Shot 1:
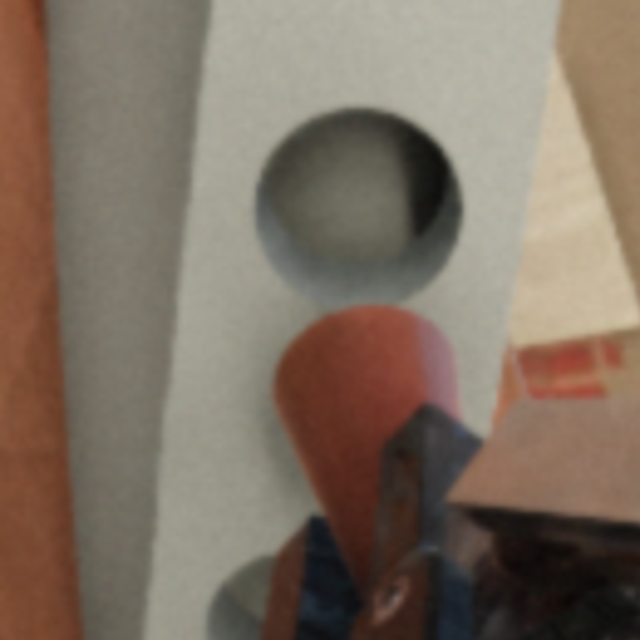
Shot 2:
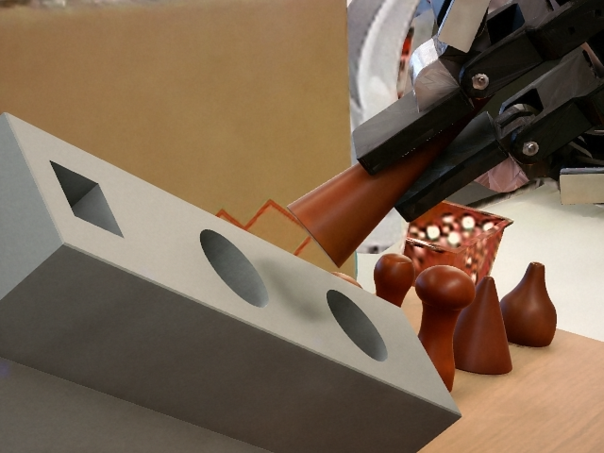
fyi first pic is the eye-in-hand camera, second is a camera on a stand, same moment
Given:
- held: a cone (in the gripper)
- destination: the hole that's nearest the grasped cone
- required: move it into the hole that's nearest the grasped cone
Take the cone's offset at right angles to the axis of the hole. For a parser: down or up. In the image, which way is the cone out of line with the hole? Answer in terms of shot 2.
down

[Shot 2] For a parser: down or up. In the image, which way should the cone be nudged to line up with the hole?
up

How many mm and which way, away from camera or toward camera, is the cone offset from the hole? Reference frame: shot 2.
17 mm away from the camera.

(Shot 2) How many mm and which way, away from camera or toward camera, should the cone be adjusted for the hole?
17 mm toward the camera.

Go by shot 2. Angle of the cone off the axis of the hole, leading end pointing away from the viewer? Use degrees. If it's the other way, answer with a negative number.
-18

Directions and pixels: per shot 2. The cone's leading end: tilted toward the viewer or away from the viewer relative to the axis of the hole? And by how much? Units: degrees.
Toward, 18°
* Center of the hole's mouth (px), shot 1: (358, 211)
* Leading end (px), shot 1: (365, 383)
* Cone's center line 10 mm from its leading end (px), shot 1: (378, 428)
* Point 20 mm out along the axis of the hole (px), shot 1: (360, 244)
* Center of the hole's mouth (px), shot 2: (234, 268)
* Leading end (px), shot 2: (312, 237)
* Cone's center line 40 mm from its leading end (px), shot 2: (413, 153)
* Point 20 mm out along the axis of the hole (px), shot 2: (283, 226)
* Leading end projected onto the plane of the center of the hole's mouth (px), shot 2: (266, 276)
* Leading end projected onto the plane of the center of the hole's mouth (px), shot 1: (363, 339)

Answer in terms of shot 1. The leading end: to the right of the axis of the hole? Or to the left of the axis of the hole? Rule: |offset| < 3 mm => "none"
none

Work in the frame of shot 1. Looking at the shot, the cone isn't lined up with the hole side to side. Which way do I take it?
Left
